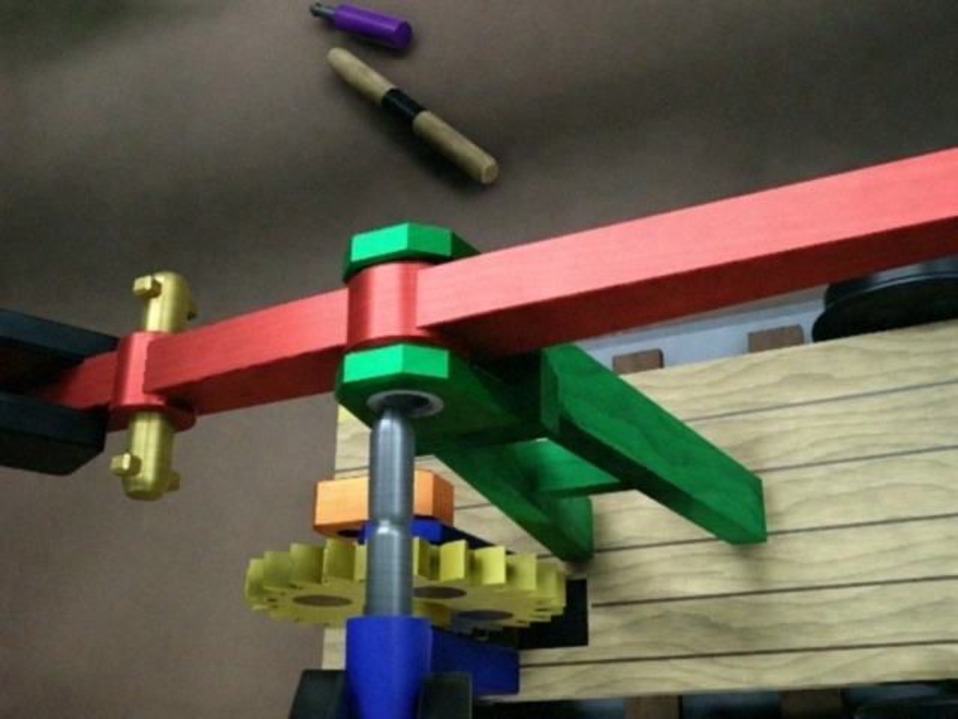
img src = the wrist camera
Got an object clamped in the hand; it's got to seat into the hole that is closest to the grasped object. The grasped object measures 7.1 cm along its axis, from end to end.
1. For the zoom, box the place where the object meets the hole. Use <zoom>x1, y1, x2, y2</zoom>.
<zoom>260, 320, 550, 610</zoom>
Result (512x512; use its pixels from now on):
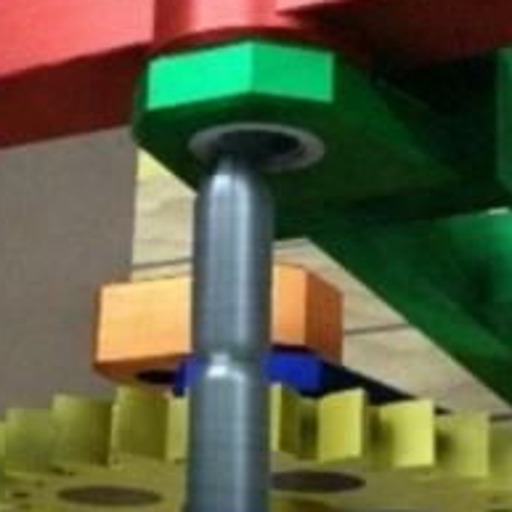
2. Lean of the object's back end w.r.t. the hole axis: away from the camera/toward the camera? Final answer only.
away
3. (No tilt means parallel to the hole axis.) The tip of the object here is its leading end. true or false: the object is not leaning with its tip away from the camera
true
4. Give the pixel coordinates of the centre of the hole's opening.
[256, 146]
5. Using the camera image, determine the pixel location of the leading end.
[234, 160]
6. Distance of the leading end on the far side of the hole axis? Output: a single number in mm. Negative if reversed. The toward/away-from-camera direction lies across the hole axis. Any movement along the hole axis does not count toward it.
0.4
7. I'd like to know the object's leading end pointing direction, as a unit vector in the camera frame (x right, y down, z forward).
[0.00, -0.96, 0.29]
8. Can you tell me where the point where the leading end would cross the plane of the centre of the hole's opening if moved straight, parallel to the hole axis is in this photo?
[235, 147]
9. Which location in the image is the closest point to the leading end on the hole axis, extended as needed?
[256, 160]
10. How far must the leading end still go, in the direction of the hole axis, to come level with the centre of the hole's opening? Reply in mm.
1.2 mm
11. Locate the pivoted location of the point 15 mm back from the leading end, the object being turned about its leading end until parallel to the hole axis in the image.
[227, 327]
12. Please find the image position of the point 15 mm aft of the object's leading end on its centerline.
[231, 331]
